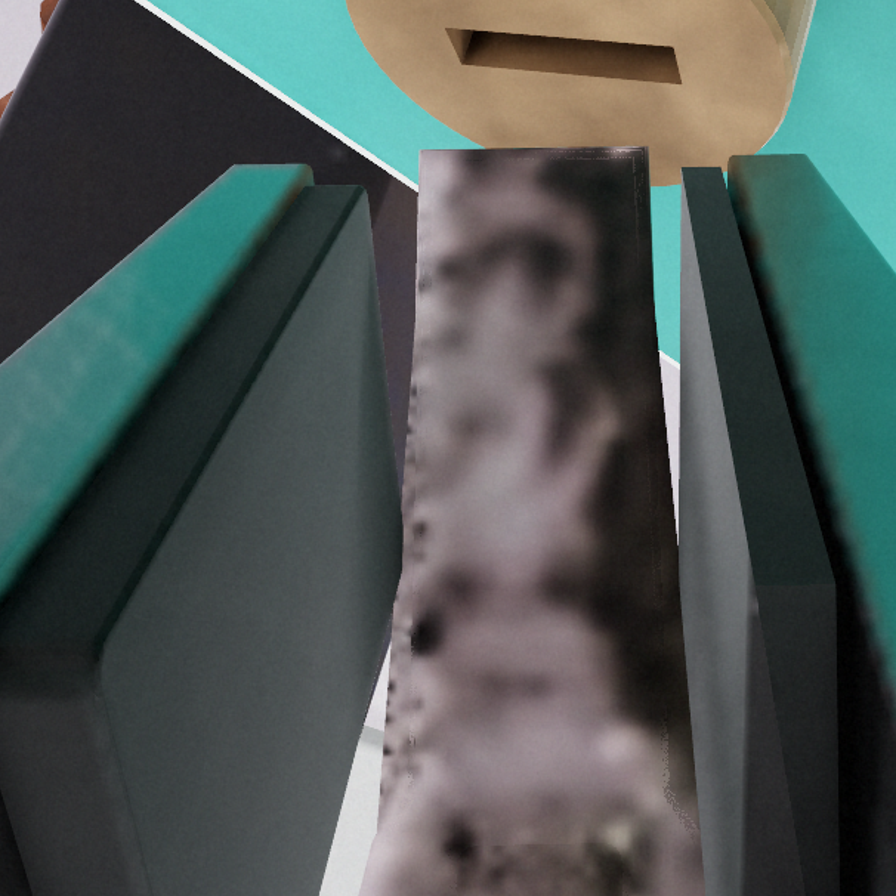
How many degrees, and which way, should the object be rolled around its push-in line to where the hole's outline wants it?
13° counterclockwise.
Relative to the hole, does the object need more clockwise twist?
No.
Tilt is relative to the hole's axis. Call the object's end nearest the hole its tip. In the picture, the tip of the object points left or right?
left
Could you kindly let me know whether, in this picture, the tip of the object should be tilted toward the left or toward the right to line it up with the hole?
The tip should be tilted toward the right.
